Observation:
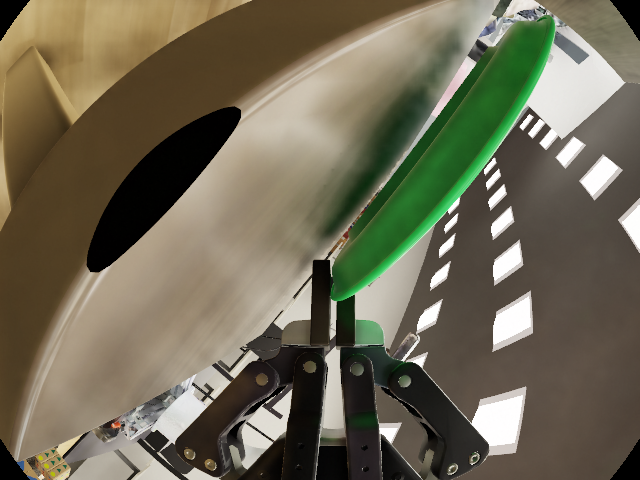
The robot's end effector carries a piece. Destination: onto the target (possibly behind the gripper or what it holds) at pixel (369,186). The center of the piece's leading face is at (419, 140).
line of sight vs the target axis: 86 deg
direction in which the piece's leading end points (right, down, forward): [-0.78, -0.62, 0.07]
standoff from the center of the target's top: 6.2 mm
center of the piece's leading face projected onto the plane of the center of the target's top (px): (409, 132)
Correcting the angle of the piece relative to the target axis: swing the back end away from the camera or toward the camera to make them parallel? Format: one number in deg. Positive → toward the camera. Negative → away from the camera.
2
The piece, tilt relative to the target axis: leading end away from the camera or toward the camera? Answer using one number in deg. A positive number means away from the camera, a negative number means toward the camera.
-2
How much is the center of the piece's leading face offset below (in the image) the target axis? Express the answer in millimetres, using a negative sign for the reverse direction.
-34.1
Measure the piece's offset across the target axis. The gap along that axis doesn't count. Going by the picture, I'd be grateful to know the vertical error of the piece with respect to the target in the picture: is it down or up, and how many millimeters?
Up, 34.1 mm
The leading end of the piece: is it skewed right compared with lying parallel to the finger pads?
no
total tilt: 2 deg
